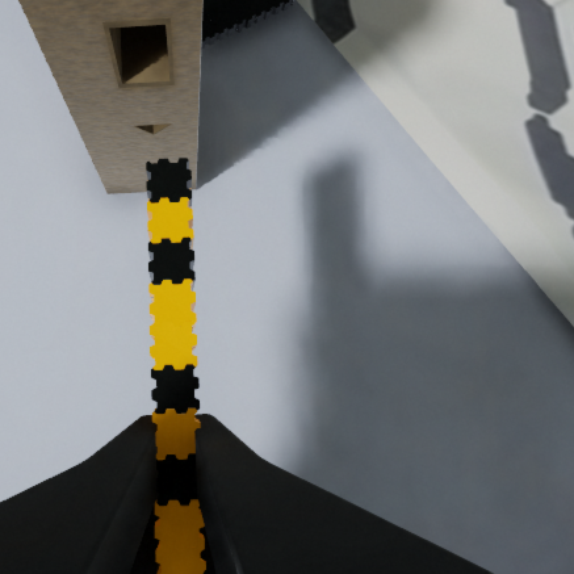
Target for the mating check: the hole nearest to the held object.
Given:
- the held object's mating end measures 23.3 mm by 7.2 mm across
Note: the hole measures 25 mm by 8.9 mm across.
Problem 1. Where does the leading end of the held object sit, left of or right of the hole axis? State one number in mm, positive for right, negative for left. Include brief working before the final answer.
Leading end at (168, 175), hole at (141, 56)
Gap along the axis ≈ 19.9 mm
Pushed straight in, it lands at (162, 65)
Its miss has a component of 20.5 px right
Scale that way ≈ 5.77 px/mm
Offset = 20.5 / 5.77 = 3.6 mm
So: 3.6

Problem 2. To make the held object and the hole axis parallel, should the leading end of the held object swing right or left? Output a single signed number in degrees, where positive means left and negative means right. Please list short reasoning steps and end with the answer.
Leading end at (168, 175)
50 mm back along its center line: (176, 483)
If it were straight, that would be at (182, 483)
The difference has a component of 6.3 px left
At about 6.34 px/mm, that's 6.3 / 6.34 = 1.0 mm
Its back end leans asin(1.0 / 50) = 1° that way, so its leading end points right
So: 1

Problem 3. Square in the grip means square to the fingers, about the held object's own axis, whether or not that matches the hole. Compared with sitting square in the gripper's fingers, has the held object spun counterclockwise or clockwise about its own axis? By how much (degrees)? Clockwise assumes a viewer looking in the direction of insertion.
Clockwise, 1°

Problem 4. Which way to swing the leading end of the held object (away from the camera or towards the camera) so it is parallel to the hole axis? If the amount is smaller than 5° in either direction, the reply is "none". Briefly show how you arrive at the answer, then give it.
If it were straight, the held object would be seen about 76° from end-on
It's seen about 76° from end-on
Its back end leans 76 - 76 = 0°
So: none

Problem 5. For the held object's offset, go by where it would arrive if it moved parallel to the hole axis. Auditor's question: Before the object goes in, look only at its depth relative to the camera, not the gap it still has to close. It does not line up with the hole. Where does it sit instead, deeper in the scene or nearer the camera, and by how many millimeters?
Deeper in the scene, 4.6 mm

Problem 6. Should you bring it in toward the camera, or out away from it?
In toward the camera
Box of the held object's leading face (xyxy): [145, 157, 189, 191]
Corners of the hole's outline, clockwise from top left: (108, 27), (166, 24), (169, 81), (121, 83)
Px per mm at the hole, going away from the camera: 2.2
